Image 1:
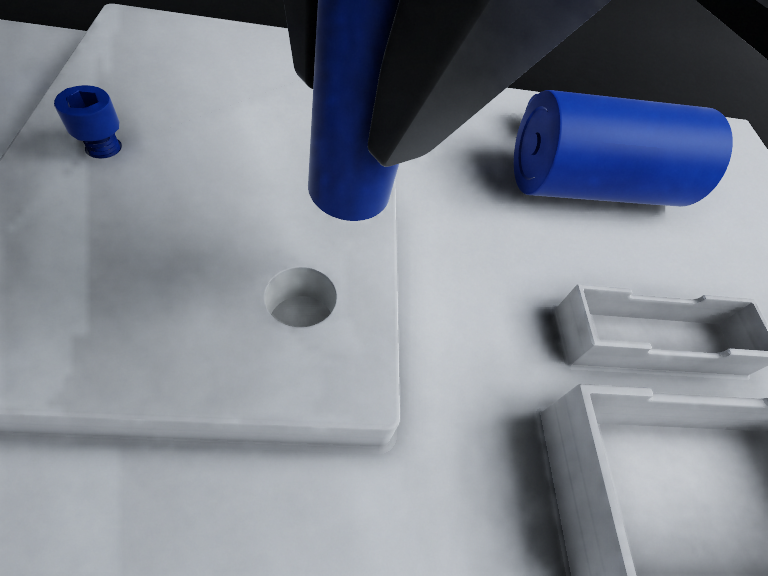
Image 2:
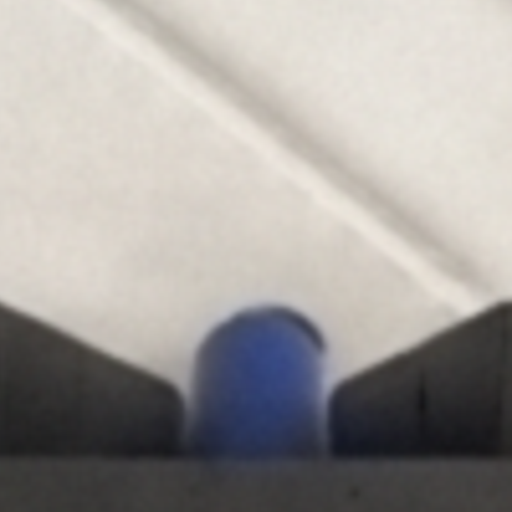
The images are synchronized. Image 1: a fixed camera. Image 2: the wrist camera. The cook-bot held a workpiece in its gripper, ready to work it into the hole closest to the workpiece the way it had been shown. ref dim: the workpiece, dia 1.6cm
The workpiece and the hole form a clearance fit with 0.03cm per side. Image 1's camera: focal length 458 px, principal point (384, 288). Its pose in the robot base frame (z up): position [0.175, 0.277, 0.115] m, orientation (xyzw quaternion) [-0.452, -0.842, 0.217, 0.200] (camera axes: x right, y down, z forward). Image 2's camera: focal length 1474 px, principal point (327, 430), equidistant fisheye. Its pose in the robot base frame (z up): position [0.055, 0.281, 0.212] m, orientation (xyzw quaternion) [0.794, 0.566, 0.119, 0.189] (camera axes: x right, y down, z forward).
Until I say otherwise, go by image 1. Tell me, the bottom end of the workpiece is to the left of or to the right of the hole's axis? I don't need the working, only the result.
Right
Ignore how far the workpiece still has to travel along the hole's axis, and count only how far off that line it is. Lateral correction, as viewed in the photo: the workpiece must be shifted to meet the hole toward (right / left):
Left
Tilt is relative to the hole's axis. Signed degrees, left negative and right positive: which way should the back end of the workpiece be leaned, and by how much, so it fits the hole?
-2°
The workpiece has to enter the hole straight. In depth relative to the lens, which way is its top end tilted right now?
Toward the lens
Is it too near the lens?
No
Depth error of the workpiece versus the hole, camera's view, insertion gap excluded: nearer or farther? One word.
farther
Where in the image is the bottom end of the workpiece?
(349, 190)
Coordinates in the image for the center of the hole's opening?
(301, 295)
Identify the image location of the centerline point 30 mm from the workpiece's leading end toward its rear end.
(373, 44)
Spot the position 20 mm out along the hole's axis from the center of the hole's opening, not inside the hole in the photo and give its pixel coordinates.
(300, 243)
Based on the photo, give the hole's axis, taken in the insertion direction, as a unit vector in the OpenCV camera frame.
[-0.14, 0.55, 0.83]
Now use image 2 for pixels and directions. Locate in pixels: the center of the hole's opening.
(268, 361)
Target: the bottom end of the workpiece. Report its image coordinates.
(257, 374)
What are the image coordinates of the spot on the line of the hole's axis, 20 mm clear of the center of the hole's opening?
(258, 421)
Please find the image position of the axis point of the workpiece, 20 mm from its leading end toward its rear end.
(256, 448)
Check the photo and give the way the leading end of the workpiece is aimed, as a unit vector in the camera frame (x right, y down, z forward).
[-0.04, -0.43, 0.90]
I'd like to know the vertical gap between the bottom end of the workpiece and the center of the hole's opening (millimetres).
30 mm
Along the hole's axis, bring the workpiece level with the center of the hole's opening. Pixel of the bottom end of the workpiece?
(272, 288)
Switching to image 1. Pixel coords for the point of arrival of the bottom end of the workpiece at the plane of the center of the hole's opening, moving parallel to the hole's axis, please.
(339, 276)
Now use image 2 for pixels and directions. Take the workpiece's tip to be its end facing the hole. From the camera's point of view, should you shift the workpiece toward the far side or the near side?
The far side
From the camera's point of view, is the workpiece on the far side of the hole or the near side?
The near side
